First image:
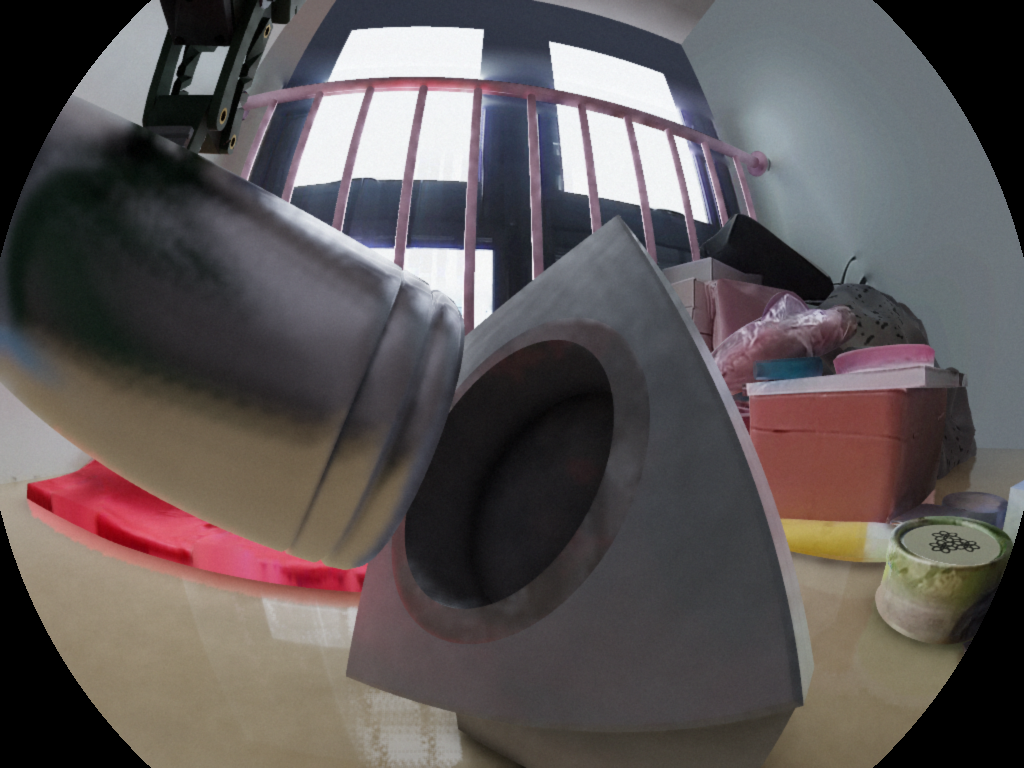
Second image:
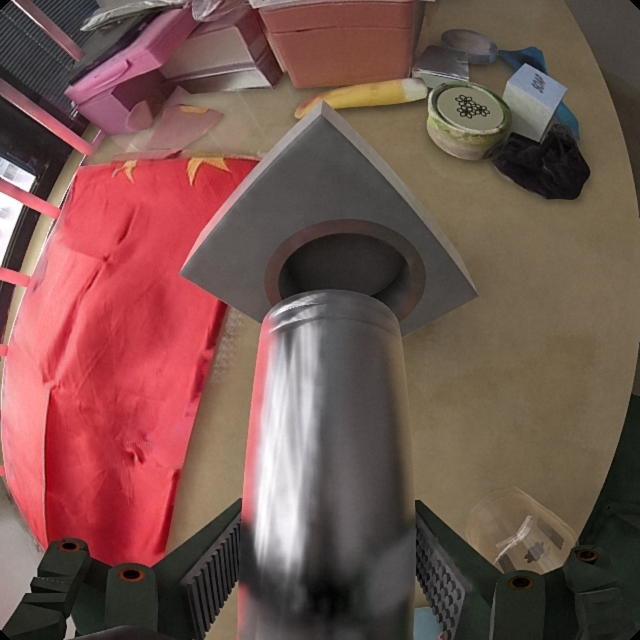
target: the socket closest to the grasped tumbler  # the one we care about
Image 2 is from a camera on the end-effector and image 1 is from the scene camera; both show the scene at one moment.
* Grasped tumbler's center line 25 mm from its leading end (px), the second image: (330, 379)
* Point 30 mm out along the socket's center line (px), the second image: (347, 338)
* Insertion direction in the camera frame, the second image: [0.02, -0.76, 0.65]
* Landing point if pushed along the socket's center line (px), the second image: (330, 297)
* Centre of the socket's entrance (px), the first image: (485, 460)
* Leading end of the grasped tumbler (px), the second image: (330, 329)
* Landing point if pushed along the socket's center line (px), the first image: (460, 471)
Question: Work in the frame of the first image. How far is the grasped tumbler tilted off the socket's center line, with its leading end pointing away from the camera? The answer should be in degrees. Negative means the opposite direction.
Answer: -1
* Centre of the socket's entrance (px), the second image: (345, 289)
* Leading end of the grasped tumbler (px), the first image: (390, 431)
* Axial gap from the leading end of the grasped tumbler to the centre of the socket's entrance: 20.2 mm
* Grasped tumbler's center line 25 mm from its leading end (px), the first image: (286, 383)
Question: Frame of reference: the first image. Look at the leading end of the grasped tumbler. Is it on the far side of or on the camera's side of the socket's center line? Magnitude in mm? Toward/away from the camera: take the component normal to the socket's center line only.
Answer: 8.0 mm to the far side
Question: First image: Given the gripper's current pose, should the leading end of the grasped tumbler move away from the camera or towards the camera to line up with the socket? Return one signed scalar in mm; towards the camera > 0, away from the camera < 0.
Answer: 8.0
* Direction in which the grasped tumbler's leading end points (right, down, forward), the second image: [0.02, -0.84, 0.55]
